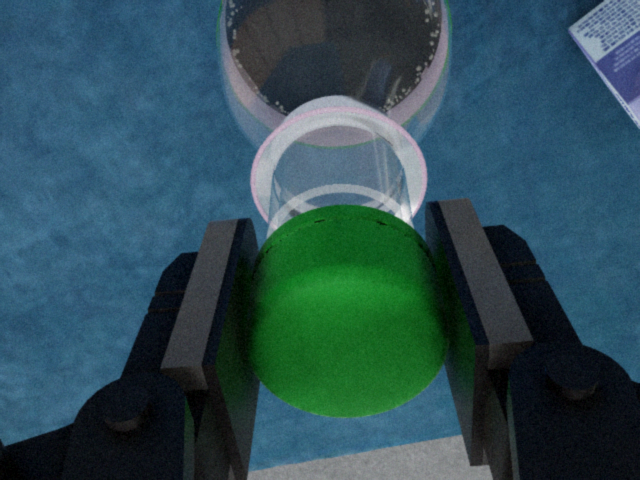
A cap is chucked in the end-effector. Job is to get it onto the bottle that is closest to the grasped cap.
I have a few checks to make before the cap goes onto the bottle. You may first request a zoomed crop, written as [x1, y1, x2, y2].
[170, 130, 510, 470]
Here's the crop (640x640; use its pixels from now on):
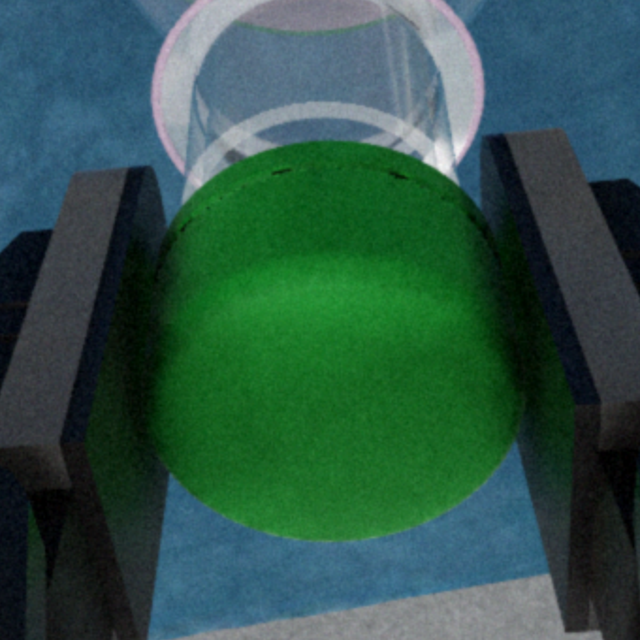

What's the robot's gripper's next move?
Tilt the cap's tail end 7 degrees farther from the camera, pivoting on its leading end. Move the cap 4.9 mm closer to the camera. Then push it straight on.
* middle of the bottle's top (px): (321, 216)
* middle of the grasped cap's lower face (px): (327, 288)
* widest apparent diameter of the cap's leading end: 345 px
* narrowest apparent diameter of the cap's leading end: 274 px
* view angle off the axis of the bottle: 41 degrees
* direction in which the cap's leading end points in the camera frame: [0.01, -0.55, 0.83]
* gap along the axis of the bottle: 4.1 mm
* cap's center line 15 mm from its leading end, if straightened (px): (332, 423)
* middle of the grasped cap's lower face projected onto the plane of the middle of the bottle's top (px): (326, 256)
